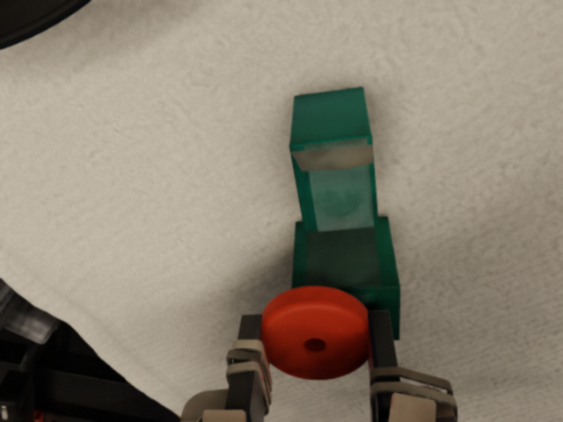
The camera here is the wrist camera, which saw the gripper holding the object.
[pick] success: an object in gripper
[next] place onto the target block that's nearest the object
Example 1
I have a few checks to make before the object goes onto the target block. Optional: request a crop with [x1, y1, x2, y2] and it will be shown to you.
[150, 112, 460, 422]
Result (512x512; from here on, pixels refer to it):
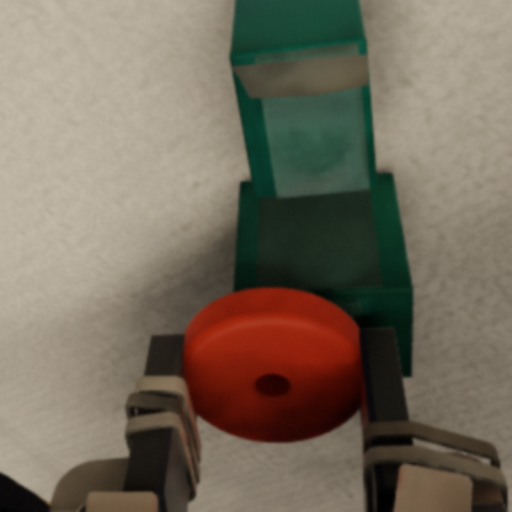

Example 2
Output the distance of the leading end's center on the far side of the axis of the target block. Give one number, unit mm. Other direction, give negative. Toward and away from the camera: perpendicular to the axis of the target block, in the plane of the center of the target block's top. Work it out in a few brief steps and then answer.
Leading end at (273, 349), target block at (324, 343)
Gap along the axis ≈ 4.5 mm
Pushed straight on, it lands at (273, 332)
Its miss has a component of 10.8 px to the near side
Scale that way ≈ 3.42 px/mm
Offset = 10.8 / 3.42 = 3.2 mm
So: -3.2

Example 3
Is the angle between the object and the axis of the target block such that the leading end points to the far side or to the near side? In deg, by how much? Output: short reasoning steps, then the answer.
If it were straight, the object would be seen about 48° from end-on
It's seen about 48° from end-on
Its rear end leans 48 - 48 = 0°
So: 0°
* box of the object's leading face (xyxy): [182, 282, 366, 408]
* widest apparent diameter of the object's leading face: 184 px
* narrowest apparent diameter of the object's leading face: 125 px
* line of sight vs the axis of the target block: 48°
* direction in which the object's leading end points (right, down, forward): [0.07, -0.58, 0.81]
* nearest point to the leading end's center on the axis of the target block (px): (325, 360)
